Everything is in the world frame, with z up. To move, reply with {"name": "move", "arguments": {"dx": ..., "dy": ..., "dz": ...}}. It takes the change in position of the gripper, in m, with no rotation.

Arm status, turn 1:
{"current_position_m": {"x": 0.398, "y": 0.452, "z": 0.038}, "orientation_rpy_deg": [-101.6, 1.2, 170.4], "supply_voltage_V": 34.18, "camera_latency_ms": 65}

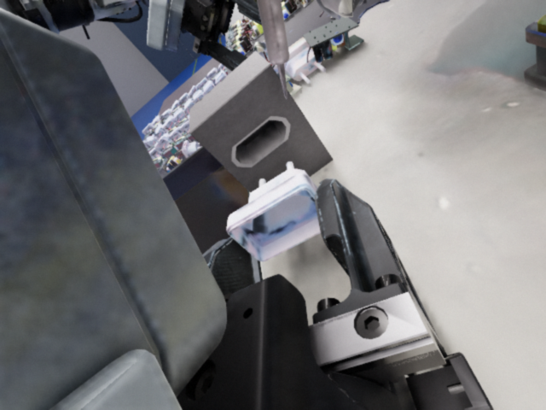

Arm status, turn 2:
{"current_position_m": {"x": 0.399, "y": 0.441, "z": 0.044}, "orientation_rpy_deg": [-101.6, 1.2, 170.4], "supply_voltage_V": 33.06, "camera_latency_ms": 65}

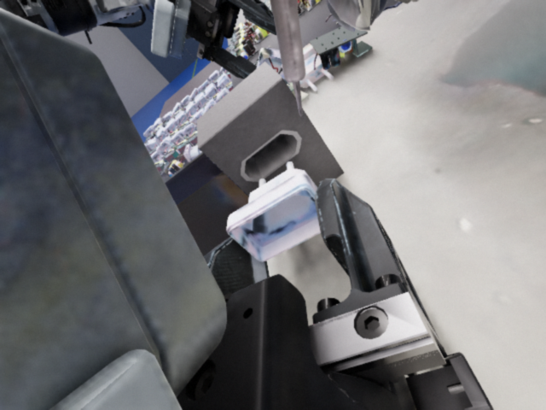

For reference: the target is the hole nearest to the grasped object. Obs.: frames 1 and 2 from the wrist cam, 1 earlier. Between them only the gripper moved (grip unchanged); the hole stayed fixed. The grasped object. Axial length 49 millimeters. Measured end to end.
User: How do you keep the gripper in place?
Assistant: {"name": "move", "arguments": {"dx": 0.000, "dy": 0.000, "dz": 0.000}}
